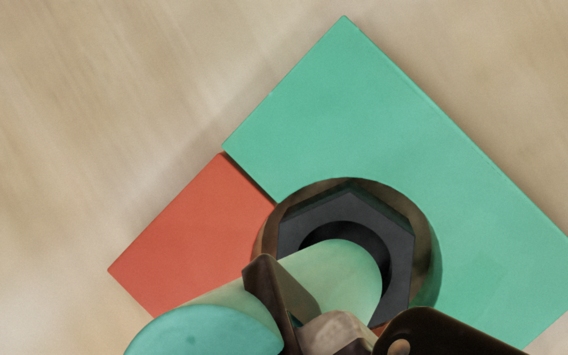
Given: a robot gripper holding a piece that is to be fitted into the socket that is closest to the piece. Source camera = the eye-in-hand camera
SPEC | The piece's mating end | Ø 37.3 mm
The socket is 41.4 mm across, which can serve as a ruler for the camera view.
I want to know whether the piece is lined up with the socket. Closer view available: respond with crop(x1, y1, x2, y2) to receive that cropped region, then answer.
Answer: crop(170, 105, 420, 355)
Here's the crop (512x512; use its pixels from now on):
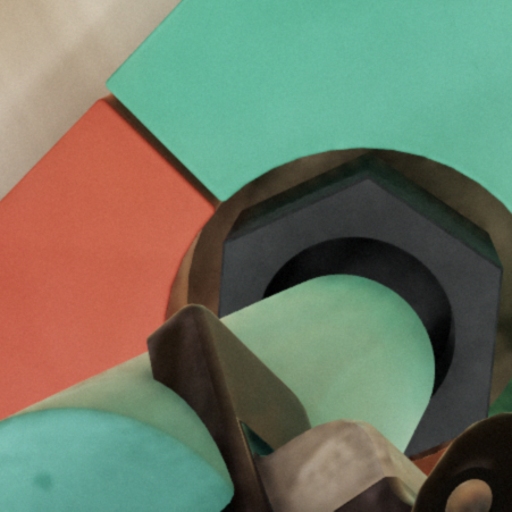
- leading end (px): [343, 364]
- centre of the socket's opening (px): [354, 333]
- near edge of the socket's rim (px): [362, 236]
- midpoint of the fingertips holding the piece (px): [117, 441]
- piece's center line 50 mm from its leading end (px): [296, 408]
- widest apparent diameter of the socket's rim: 200 px
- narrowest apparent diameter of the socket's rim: 191 px
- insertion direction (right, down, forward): [0.11, -0.13, 0.98]
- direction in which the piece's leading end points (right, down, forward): [0.24, 0.02, 0.97]
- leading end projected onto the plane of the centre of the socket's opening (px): [344, 355]
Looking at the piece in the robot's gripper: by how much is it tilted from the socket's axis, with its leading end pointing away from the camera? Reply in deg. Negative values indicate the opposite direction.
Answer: 8
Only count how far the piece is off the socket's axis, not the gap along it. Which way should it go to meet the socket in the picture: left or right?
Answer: Right
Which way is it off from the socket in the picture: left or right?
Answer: Left
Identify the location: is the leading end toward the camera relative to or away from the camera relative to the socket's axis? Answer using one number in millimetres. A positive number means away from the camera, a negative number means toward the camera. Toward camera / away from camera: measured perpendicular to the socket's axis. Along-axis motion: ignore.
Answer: 5
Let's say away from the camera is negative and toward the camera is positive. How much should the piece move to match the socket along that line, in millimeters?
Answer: +5 mm
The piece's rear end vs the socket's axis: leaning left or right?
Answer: left
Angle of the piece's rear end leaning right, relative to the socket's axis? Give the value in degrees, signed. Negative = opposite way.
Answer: -8
